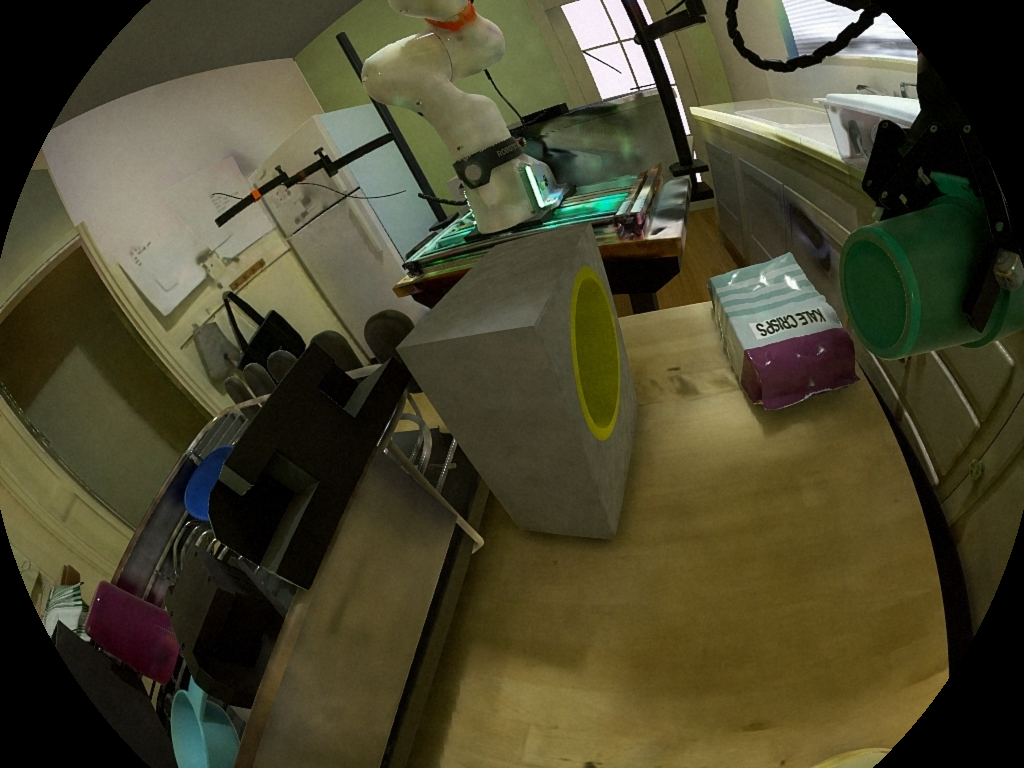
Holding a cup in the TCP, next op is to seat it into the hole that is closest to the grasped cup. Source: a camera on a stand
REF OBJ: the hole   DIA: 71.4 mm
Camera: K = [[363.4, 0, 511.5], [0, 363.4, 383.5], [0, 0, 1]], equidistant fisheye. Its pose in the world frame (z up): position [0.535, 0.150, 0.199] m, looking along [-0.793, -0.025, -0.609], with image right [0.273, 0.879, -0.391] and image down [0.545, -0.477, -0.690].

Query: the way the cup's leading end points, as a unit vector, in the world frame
[-0.41, -0.91, -0.03]
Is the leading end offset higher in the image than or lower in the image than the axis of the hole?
Higher
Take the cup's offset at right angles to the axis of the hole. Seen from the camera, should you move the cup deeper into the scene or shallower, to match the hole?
Shallower
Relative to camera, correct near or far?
Near
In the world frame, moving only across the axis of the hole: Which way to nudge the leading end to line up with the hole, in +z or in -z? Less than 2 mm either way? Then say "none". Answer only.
-z
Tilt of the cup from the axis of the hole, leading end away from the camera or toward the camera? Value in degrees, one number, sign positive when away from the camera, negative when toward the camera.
-9
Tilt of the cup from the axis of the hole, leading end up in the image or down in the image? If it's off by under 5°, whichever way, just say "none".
Down
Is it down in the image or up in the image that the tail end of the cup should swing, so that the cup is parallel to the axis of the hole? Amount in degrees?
Down, 9°
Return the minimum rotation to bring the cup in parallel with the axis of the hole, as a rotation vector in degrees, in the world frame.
[-1, 1, -12]
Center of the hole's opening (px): (600, 352)
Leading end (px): (871, 295)
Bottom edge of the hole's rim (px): (607, 426)
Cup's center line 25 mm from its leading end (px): (903, 286)
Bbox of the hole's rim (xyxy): [575, 277, 618, 429]
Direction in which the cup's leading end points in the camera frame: [-0.90, 0.23, 0.36]
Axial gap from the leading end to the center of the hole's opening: 142 mm
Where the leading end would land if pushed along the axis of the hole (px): (603, 317)
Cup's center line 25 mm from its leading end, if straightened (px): (908, 293)
